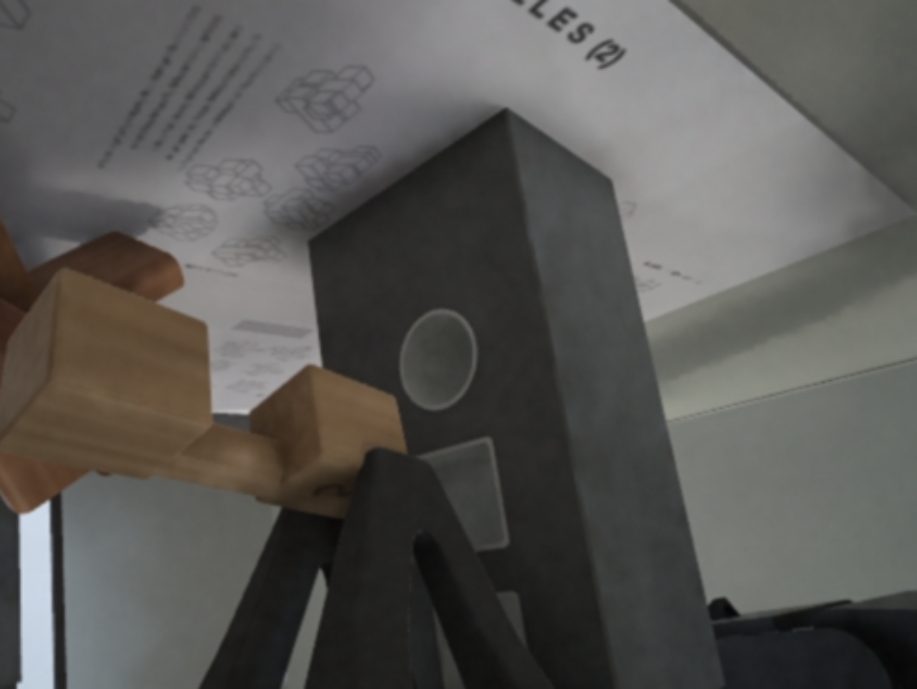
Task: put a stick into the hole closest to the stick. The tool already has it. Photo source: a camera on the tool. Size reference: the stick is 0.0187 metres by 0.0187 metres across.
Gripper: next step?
Tilt the stick's rear end 11° down in the image, pivoting on its leading end. Twist it 15° clockwise, as seen from its rear end. Shift the stick 8.5 mm down in the image and 1.1 mm away from the camera. Then guide it straight in.
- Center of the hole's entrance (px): (457, 499)
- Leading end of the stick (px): (372, 458)
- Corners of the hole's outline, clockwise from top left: (415, 461), (488, 441), (505, 542), (428, 553)
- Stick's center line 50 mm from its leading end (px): (116, 384)
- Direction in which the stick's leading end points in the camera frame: [0.69, 0.25, 0.68]
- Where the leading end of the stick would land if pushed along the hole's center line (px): (460, 460)
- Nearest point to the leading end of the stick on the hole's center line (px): (368, 503)
